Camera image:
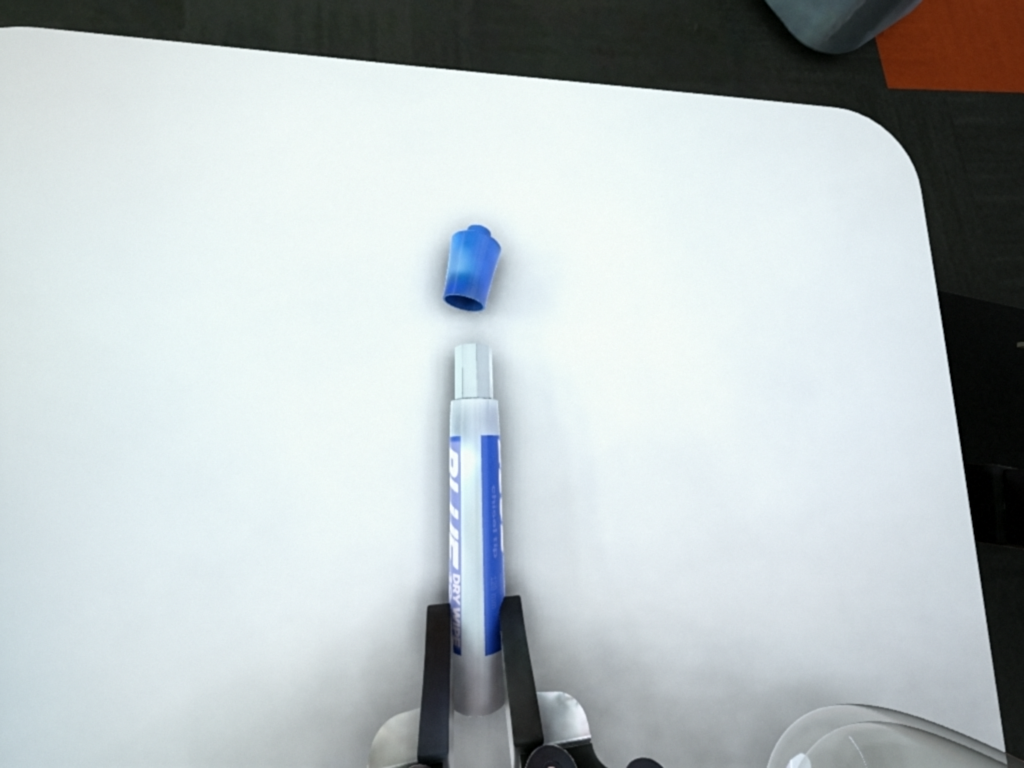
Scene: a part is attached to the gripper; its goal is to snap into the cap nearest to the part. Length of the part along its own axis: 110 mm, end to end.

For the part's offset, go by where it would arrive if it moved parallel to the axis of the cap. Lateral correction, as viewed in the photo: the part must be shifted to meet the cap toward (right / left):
Left

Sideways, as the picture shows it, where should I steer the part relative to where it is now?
Further left

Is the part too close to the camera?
Yes.

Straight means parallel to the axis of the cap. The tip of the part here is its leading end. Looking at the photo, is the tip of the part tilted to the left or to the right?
To the left.
